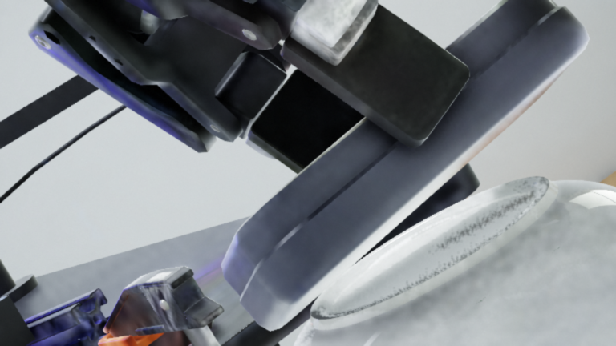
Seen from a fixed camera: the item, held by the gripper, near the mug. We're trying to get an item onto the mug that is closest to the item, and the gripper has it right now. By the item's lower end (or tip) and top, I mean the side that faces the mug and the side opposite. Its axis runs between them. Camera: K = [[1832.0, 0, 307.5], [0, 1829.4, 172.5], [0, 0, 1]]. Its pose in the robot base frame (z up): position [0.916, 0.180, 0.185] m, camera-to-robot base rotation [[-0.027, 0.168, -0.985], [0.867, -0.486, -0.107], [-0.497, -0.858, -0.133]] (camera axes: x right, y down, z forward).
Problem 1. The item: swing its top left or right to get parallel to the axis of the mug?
right
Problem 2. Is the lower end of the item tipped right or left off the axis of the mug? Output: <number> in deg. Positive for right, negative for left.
+13
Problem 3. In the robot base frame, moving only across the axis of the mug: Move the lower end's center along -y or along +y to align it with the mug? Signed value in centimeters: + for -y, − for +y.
+0.74
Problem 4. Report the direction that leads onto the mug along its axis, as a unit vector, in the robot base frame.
[0.00, 0.00, -1.00]
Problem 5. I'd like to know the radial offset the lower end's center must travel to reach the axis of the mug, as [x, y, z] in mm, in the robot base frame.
[-7.4, -7.4, 0.0]
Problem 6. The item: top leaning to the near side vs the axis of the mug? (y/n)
no
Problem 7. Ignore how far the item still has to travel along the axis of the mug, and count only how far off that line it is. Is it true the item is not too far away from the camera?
Yes
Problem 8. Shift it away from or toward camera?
Away
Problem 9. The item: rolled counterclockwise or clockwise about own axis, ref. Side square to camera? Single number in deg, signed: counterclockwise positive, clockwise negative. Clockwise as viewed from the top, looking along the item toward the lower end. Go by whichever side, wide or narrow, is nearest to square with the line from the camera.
+19
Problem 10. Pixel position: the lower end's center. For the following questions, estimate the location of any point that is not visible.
(430, 190)
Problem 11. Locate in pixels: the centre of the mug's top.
(428, 246)
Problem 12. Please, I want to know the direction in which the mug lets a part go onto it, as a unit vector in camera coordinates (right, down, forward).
[0.50, 0.86, 0.13]
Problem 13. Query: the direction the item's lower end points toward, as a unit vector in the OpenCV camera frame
[0.67, 0.74, -0.09]
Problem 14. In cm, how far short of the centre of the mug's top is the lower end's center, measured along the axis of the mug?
1.31 cm
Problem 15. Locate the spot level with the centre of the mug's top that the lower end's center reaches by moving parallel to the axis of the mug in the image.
(456, 237)
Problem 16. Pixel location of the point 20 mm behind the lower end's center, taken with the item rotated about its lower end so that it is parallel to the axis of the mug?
(388, 118)
